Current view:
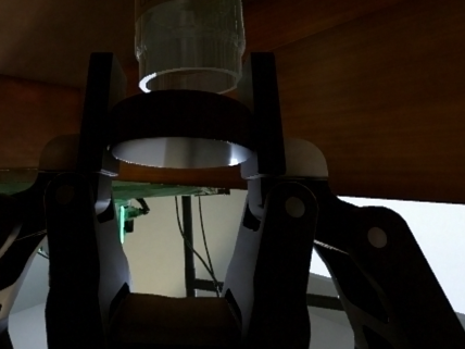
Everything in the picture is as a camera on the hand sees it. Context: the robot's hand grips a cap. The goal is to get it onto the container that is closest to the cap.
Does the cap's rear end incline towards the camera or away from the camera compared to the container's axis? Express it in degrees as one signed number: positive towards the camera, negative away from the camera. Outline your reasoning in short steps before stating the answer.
If it were straight, the cap would be seen about 81° from end-on
It's seen about 70° from end-on
Its rear end leans 81 - 70 = 11° towards the camera, so its leading end points away from the camera
Answer: +11
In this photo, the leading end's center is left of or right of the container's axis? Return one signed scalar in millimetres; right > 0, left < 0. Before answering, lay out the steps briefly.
Leading end at (180, 119), container at (190, 85)
Gap along the axis ≈ 14.8 mm
Pushed straight on, it lands at (178, 75)
Its miss has a component of 11.5 px left
Scale that way ≈ 2.81 px/mm
Offset = 11.5 / 2.81 = 4.1 mm
Answer: -4.1
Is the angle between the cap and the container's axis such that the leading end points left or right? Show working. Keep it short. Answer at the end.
Leading end at (180, 119)
10 mm back along its center line: (179, 149)
If it were straight, that would be at (181, 150)
The difference has a component of 1.5 px left
At about 3.19 px/mm, that's 1.5 / 3.19 = 0.5 mm
Its rear end leans asin(0.5 / 10) = 3° that way, so its leading end points right
Answer: right
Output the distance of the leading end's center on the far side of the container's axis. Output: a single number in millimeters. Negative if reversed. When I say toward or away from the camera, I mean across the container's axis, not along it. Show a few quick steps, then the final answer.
Leading end at (180, 119), container at (190, 85)
Gap along the axis ≈ 14.8 mm
Pushed straight on, it lands at (178, 75)
Its miss has a component of 10.5 px towards the camera
Scale that way ≈ 0.85 px/mm
Offset = 10.5 / 0.85 = 12.4 mm
Answer: -12.4
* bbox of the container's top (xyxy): [139, 67, 243, 98]
